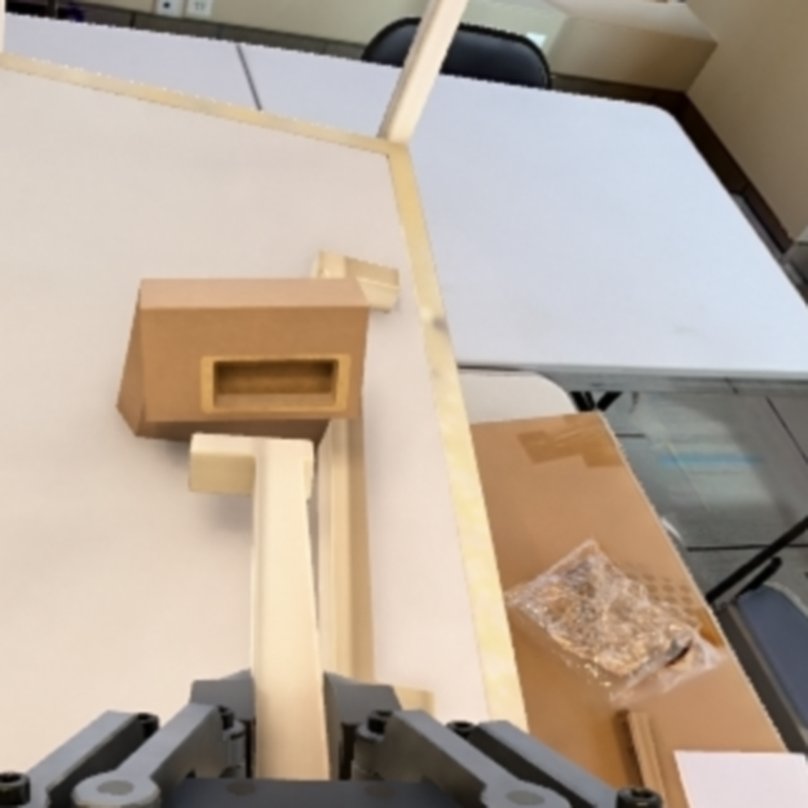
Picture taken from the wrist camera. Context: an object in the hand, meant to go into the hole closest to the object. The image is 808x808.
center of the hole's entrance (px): [275, 384]
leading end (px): [251, 456]
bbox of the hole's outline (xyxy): [213, 359, 339, 408]
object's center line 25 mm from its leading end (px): [250, 487]
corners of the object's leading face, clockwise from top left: [192, 431], [312, 439], [308, 480], [191, 473]
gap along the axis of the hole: 15 mm
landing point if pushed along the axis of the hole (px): [248, 437]
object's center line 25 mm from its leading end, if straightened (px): [256, 491]

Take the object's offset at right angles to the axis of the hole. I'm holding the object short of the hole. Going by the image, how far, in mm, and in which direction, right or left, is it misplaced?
13 mm, left

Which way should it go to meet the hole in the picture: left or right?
Right

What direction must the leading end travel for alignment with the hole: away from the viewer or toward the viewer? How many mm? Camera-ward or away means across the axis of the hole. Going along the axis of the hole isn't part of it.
19 mm toward

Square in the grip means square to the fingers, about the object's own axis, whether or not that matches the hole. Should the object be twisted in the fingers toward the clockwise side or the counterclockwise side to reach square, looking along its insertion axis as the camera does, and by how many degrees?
the counterclockwise side, 2 degrees

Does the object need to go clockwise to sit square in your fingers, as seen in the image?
No

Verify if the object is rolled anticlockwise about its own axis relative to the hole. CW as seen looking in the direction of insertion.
no

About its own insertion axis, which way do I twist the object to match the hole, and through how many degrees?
Counterclockwise, through 3 degrees.

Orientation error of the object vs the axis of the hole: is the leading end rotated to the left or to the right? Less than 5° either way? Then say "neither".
neither

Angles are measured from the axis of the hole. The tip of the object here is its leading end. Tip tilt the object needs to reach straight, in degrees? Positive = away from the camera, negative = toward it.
-5°

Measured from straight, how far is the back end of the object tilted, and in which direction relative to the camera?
5°, toward the camera
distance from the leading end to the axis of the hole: 23 mm
